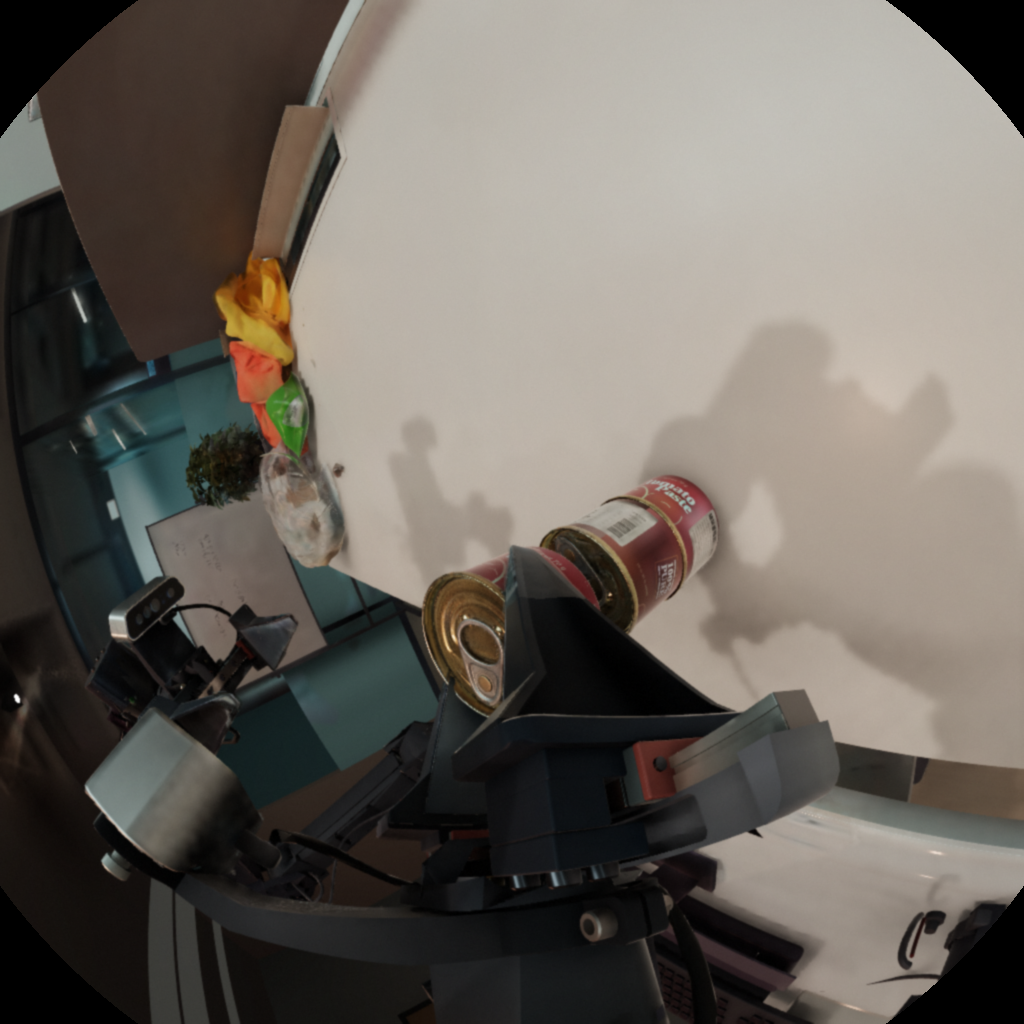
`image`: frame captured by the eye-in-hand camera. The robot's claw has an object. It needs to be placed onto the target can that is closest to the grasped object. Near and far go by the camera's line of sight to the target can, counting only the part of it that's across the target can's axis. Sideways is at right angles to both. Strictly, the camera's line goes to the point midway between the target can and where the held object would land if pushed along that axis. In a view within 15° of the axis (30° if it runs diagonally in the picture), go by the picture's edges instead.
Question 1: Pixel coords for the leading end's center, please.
(546, 610)
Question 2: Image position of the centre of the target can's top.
(581, 589)
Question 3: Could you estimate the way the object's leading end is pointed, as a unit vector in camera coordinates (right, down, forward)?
[0.65, -0.20, 0.73]
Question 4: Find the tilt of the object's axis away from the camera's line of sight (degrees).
44°
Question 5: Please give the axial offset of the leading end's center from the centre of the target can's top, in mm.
19.6 mm
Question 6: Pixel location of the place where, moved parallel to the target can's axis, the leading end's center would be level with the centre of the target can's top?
(580, 588)
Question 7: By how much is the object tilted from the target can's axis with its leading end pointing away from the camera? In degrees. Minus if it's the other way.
16
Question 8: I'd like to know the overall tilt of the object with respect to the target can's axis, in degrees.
16°
